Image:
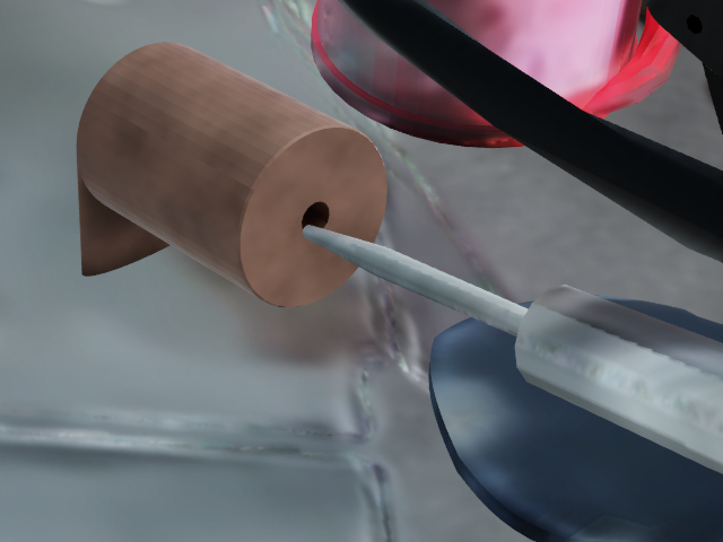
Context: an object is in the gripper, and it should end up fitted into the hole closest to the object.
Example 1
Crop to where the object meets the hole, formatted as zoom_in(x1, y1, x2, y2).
zoom_in(230, 150, 410, 330)
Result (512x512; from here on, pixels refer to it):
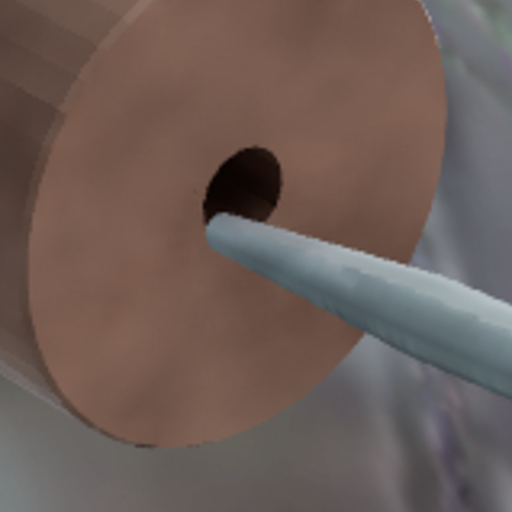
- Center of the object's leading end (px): (220, 231)
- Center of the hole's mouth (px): (242, 194)
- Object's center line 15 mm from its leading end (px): (351, 286)
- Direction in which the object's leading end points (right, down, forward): [-0.64, -0.28, 0.72]
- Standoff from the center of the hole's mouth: 2 mm
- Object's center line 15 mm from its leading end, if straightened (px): (356, 306)
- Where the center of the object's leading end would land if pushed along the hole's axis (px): (204, 222)

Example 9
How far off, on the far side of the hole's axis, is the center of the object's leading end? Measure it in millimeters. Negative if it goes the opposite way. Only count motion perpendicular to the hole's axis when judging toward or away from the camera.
-2

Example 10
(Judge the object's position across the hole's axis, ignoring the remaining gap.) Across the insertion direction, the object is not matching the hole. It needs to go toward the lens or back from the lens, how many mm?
Back from the lens, 2 mm.

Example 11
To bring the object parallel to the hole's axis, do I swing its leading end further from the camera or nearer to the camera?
Nearer

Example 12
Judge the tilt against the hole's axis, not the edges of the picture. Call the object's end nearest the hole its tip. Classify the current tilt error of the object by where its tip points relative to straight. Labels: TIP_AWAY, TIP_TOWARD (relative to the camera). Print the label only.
TIP_AWAY

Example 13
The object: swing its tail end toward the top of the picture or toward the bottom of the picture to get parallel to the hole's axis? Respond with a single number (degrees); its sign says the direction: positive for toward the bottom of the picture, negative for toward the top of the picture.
4.2
